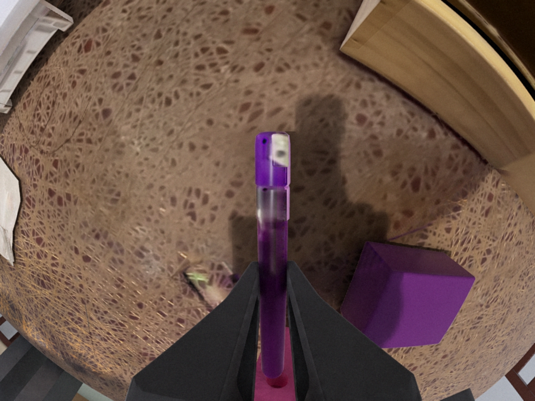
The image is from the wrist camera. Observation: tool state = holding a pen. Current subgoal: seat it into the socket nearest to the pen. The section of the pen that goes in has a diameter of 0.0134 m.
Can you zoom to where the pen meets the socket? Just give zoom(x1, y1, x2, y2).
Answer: zoom(230, 301, 330, 401)
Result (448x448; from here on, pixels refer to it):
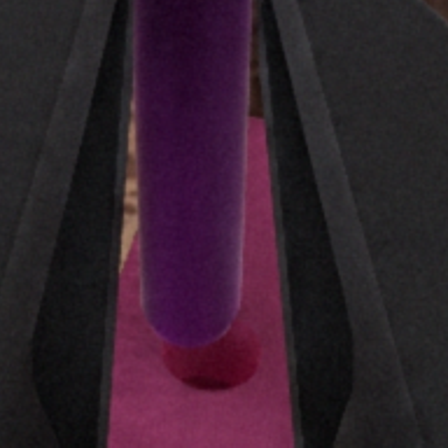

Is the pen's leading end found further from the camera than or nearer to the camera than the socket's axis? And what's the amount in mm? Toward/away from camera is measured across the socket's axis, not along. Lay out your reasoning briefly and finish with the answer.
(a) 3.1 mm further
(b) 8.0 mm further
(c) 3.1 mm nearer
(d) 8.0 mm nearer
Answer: Leading end at (190, 317), socket at (211, 351)
Gap along the axis ≈ 12.2 mm
Pushed straight in, it lands at (183, 364)
Its miss has a component of 16.4 px nearer to the camera
Scale that way ≈ 5.29 px/mm
Offset = 16.4 / 5.29 = 3.1 mm
Answer: c

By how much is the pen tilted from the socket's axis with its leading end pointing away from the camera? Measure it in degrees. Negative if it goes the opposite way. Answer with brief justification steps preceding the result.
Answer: If it were straight, the pen would be seen about 36° from end-on
It's seen about 39° from end-on
Its tail end leans 39 - 36 = 3° further from the camera, so its leading end points nearer to the camera
Answer: -3

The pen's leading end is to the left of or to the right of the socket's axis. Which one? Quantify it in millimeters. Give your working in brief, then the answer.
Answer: Leading end at (190, 317), socket at (211, 351)
Gap along the axis ≈ 12.2 mm
Pushed straight in, it lands at (183, 364)
Its miss has a component of 25.6 px to the left
Scale that way ≈ 6.99 px/mm
Offset = 25.6 / 6.99 = 3.7 mm
Answer: Left, 3.7 mm
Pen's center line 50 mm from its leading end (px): (191, 42)
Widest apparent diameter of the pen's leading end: 87 px
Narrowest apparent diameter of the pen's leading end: 63 px
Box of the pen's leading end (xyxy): [146, 286, 234, 350]
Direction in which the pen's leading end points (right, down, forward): [0.01, 0.98, 0.20]
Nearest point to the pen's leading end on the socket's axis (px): (219, 304)
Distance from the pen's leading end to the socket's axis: 4.8 mm
